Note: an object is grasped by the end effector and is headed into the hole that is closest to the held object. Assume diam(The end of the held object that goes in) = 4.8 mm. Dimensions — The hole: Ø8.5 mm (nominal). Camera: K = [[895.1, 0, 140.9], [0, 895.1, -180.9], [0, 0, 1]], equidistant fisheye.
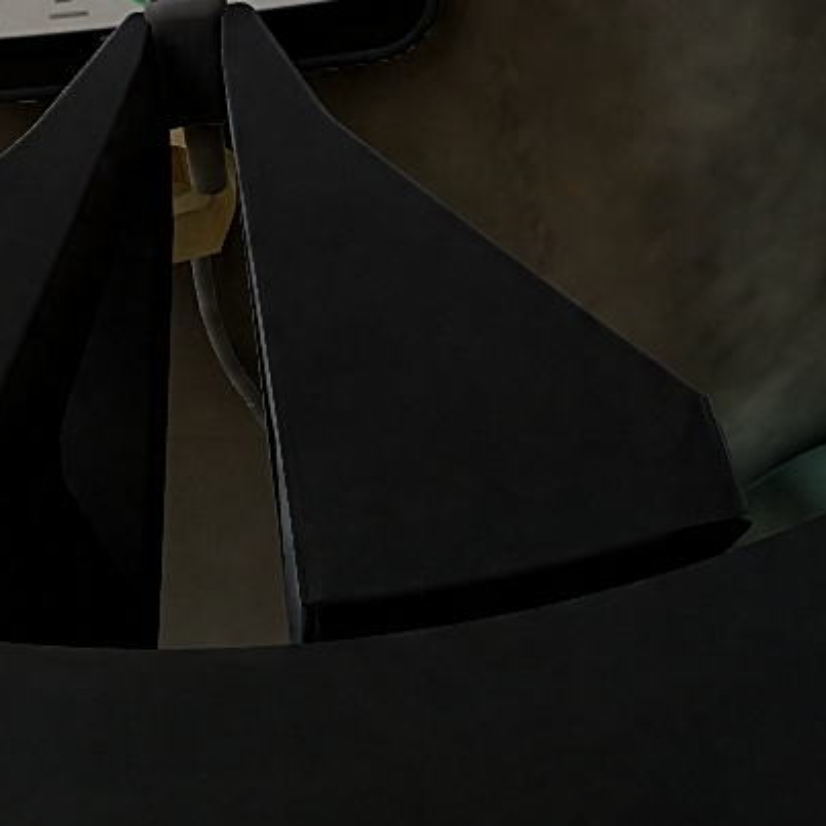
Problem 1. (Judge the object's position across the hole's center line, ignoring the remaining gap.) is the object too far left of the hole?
no

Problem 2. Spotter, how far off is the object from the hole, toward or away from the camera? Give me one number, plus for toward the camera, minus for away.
+5 mm

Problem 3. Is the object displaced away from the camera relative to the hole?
No

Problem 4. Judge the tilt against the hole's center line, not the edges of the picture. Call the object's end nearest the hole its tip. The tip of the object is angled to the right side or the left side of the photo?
It is angled to the left side.

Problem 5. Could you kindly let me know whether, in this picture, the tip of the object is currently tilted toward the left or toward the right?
The tip is tilted toward the left.

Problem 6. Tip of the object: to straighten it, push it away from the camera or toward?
Away

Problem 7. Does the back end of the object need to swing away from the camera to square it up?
No
